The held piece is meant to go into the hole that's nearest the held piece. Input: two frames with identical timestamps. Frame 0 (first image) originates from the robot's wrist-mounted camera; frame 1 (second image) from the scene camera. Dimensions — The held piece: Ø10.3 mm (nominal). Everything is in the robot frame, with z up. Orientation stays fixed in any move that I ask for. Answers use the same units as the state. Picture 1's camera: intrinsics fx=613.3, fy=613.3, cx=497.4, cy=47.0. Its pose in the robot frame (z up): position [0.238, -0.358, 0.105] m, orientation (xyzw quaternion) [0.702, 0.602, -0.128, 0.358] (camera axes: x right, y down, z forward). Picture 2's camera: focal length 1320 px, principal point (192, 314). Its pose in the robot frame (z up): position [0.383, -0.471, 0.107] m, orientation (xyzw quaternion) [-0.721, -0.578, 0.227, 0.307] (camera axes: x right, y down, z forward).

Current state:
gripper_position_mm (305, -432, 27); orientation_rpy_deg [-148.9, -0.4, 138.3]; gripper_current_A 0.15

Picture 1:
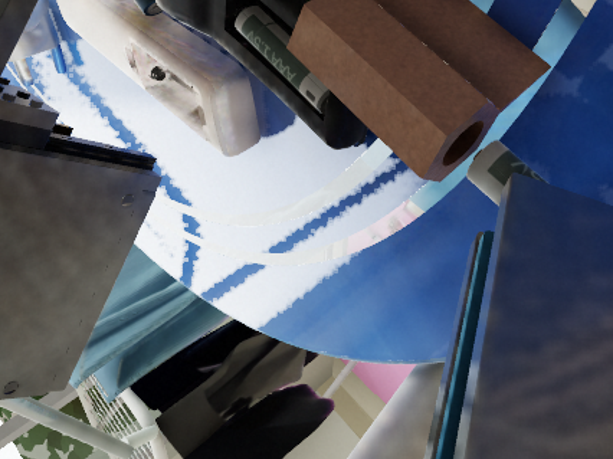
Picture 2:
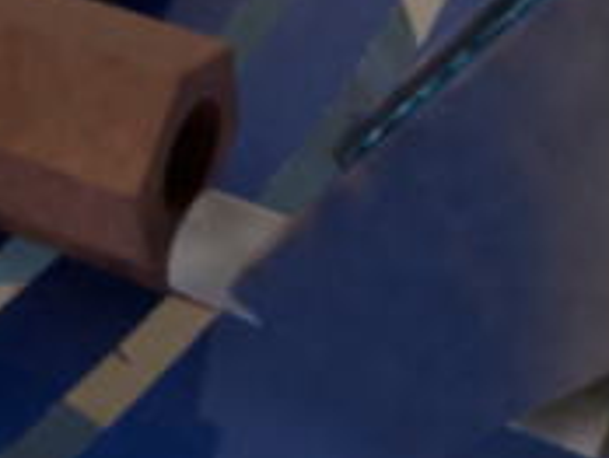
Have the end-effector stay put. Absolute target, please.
(305, -432, 27)
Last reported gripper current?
0.15 A
